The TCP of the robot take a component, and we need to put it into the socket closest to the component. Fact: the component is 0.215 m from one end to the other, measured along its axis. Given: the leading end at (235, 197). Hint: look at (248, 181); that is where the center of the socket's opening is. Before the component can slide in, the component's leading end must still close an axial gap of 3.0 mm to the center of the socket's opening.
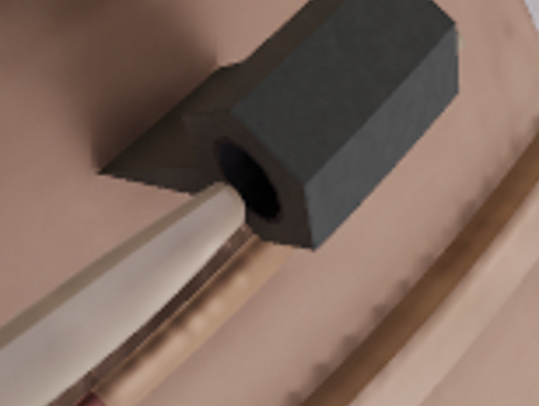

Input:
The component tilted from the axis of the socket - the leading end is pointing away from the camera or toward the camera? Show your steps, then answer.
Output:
If it were straight, the component would be seen about 67° from end-on
It's seen about 73° from end-on
Its rear end leans 73 - 67 = 6° away from the camera, so its leading end points toward the camera
Final answer: toward

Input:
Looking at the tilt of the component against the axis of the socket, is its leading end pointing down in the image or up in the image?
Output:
down

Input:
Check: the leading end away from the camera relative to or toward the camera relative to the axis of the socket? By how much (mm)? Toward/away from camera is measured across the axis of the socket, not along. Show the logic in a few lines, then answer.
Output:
Leading end at (235, 197), socket at (248, 181)
Gap along the axis ≈ 3.0 mm
Pushed straight in, it lands at (249, 184)
Its miss has a component of 1.4 px away from the camera
Scale that way ≈ 2.66 px/mm
Offset = 1.4 / 2.66 = 0.5 mm
Final answer: 0.5 mm away

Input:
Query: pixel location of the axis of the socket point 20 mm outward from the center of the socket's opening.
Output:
(155, 267)

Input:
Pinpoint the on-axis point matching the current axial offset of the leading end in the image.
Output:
(235, 194)

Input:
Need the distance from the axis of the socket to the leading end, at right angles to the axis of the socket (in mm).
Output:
0.6
